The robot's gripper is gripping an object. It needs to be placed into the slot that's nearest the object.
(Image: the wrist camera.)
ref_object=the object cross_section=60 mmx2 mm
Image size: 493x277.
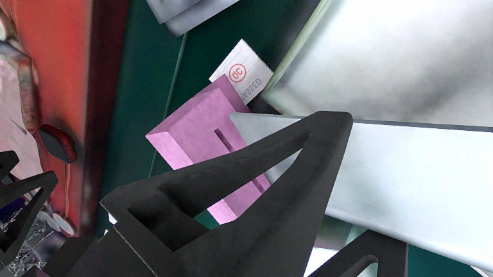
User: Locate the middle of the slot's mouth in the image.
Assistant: (248, 172)
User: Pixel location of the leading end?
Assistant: (256, 157)
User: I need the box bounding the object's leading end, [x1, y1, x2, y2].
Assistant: [228, 112, 280, 197]
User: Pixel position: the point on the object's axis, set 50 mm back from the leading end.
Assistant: (330, 174)
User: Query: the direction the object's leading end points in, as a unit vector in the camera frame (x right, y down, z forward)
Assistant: [-0.60, -0.10, 0.80]
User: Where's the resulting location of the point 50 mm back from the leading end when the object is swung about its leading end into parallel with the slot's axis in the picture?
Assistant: (322, 158)
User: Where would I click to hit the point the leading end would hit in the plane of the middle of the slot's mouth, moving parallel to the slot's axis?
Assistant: (250, 157)
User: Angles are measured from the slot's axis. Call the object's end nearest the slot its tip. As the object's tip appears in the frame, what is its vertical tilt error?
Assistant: Tip tilted up
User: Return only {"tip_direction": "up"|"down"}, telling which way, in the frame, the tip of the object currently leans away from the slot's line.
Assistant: {"tip_direction": "up"}
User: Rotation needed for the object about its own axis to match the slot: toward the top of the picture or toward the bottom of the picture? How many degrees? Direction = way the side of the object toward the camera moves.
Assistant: down, 1 degree
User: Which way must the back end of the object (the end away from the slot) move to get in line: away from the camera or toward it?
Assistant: Toward it
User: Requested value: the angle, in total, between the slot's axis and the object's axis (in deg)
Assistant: 10 degrees
